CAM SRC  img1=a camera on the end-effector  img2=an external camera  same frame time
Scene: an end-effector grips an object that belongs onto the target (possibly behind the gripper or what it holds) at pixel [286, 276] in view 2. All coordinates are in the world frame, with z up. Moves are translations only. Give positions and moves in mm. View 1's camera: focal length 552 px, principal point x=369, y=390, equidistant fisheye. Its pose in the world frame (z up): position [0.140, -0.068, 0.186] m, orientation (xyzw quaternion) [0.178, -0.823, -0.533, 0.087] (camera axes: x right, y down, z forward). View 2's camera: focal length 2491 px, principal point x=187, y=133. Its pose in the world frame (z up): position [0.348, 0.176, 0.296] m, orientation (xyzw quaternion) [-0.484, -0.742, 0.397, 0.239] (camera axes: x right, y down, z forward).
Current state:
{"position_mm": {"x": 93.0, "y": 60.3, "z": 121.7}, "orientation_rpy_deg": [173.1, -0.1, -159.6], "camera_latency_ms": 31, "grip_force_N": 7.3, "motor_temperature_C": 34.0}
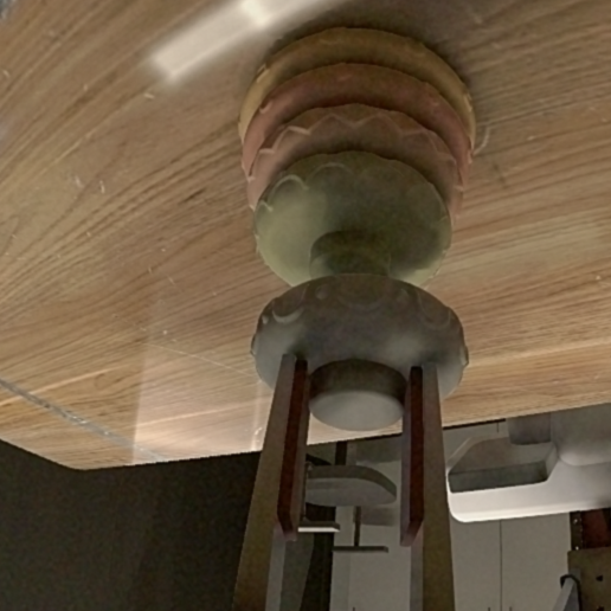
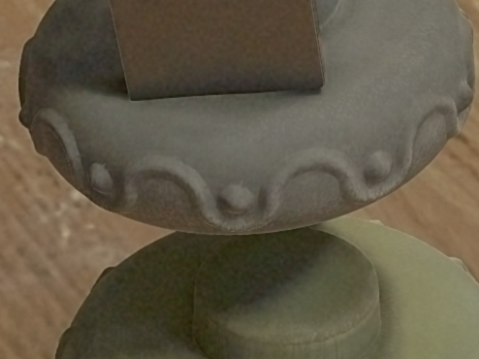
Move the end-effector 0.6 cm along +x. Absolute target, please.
{"x": 99.0, "y": 60.3, "z": 121.7}
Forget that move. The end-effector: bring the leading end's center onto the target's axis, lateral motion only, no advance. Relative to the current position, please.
{"x": 3.2, "y": 6.2, "z": 0.0}
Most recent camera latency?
31 ms
